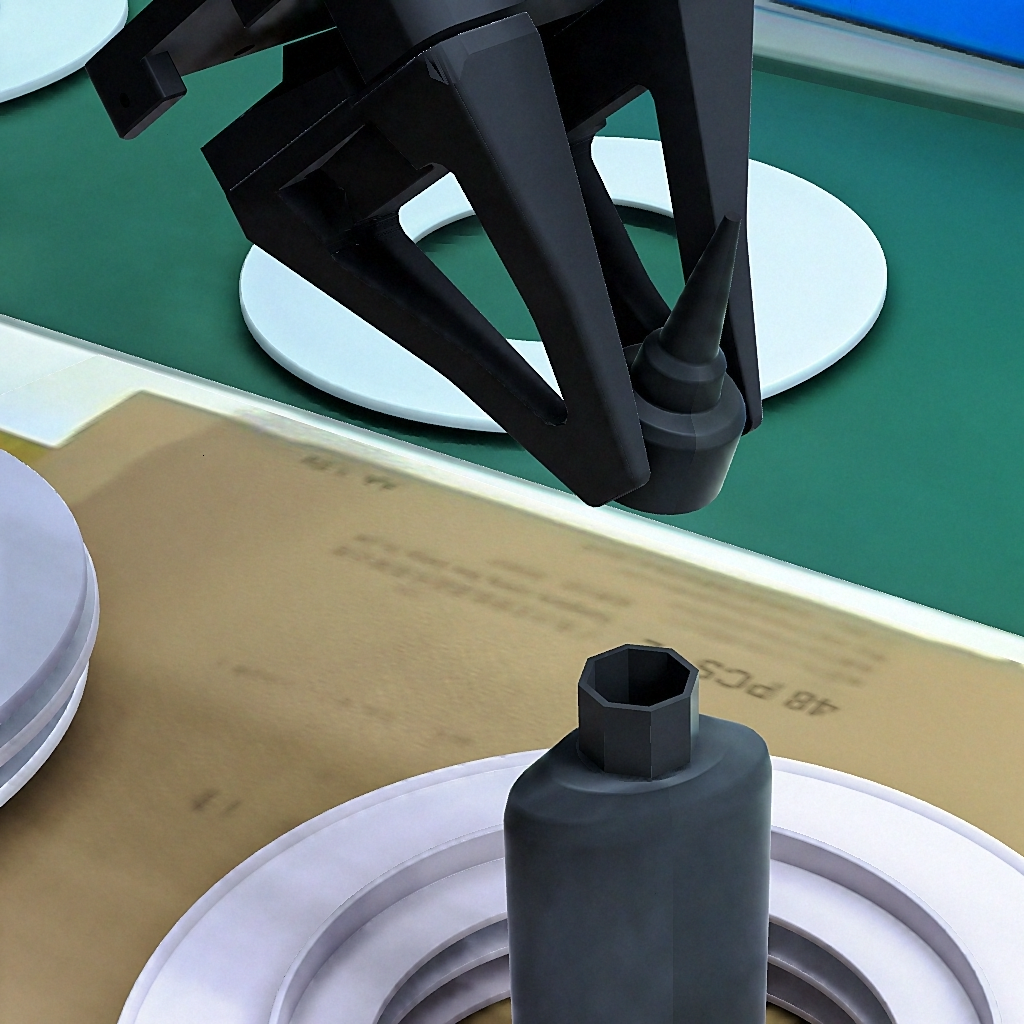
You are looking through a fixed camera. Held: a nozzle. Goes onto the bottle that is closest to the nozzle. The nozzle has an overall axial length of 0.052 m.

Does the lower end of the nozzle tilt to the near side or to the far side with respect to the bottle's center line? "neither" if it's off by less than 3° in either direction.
far side
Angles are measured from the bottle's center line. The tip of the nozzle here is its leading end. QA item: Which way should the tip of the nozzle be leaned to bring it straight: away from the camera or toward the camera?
The tip should be leaned 10.7° toward the camera.
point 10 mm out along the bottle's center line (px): (638, 627)
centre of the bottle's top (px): (638, 677)
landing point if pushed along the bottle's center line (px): (648, 650)
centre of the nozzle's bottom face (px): (647, 462)
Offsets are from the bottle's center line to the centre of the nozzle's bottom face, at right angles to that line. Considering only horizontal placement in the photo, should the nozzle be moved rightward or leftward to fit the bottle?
It should be moved leftward.
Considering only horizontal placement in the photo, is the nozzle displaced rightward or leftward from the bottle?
It's displaced rightward.
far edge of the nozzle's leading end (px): (650, 413)
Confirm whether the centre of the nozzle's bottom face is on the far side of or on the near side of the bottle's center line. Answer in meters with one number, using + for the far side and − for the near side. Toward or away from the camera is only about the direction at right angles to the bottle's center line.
0.008
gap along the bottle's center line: 0.038 m
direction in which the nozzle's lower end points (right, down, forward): [-0.23, 0.73, 0.65]
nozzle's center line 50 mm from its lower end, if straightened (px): (645, 188)
